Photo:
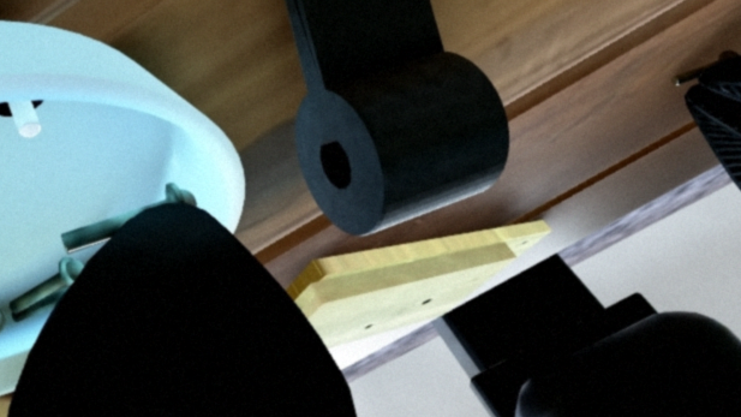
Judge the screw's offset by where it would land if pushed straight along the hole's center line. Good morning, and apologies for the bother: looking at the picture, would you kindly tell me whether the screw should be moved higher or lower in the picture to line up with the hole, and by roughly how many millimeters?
Lower, by 1.7 mm
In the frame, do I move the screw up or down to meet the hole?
down
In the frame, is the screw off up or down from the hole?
up
